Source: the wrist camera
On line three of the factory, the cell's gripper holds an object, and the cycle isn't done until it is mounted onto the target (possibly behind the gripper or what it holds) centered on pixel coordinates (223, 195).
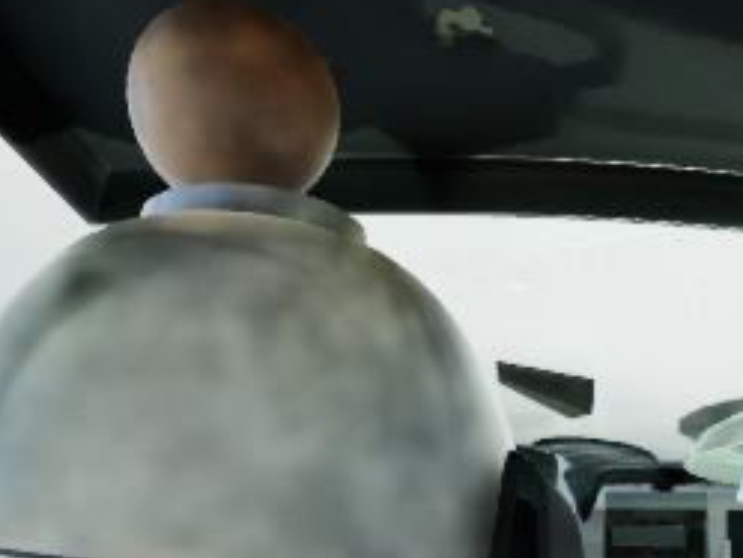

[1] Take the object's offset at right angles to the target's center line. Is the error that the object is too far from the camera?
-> No
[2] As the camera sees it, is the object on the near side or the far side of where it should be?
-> the near side
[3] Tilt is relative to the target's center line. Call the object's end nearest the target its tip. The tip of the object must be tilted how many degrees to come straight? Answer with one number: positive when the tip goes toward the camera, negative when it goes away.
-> -6°
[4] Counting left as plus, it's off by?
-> -7.2 mm
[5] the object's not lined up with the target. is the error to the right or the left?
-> to the right
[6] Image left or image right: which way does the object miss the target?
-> Image right
